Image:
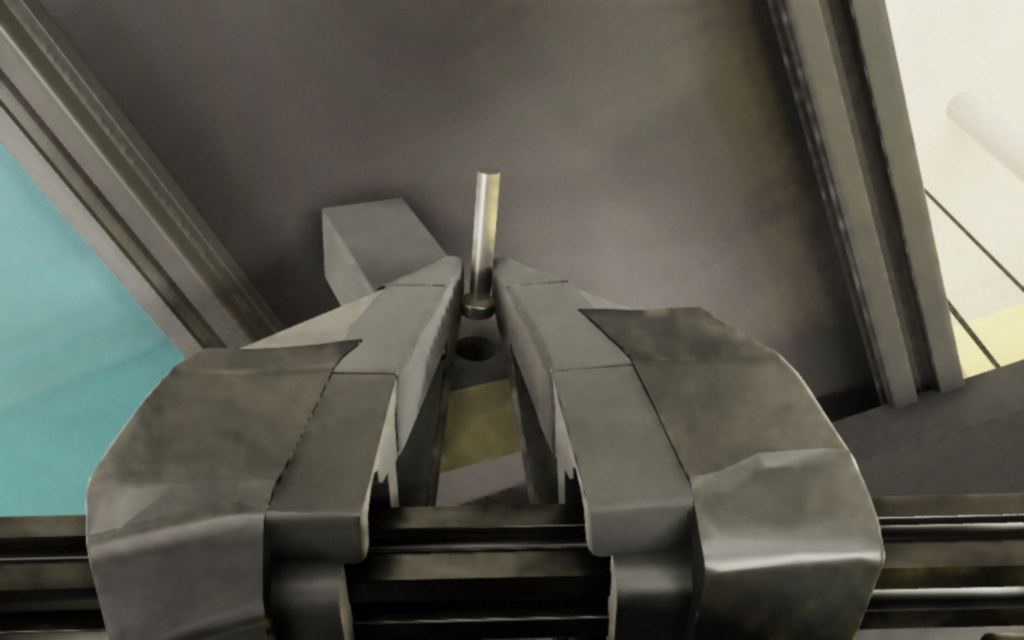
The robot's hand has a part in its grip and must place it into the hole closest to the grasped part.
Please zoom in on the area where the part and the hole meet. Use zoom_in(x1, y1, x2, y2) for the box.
zoom_in(300, 170, 610, 480)
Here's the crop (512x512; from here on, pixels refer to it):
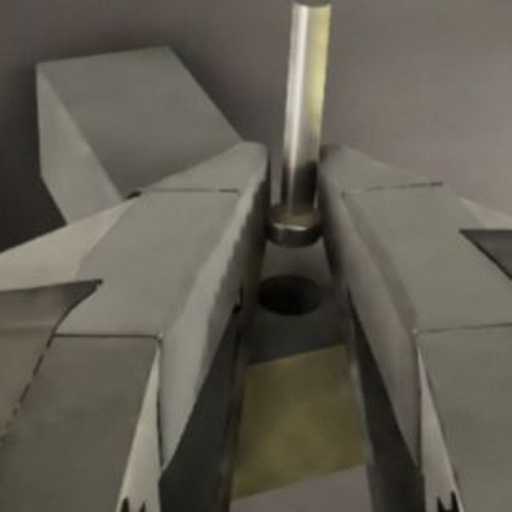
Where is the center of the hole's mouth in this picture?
[289, 294]
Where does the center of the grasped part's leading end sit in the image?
[292, 235]
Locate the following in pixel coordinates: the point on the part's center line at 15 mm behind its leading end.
[300, 118]
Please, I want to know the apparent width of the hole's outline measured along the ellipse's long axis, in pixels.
70
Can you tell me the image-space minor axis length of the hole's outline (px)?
41
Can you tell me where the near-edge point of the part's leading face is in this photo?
[291, 249]
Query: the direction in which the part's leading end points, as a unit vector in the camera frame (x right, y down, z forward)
[-0.08, 0.87, 0.48]
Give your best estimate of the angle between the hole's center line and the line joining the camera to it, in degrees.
53.9
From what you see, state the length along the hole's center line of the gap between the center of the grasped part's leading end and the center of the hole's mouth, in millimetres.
10.5
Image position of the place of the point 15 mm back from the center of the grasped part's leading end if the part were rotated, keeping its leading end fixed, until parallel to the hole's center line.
[300, 123]
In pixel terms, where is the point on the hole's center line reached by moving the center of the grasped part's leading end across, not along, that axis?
[294, 223]
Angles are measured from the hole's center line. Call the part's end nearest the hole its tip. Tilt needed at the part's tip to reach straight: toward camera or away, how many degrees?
Away, 5.4°
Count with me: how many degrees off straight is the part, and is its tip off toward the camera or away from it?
5.4 degrees, toward the camera.
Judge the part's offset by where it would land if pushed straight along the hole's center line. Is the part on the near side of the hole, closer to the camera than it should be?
Yes
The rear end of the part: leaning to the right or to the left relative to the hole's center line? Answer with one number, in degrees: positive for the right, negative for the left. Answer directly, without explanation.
0.0
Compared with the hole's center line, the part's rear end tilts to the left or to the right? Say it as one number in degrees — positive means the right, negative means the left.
0.0
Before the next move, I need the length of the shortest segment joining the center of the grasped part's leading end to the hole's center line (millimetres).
2.7
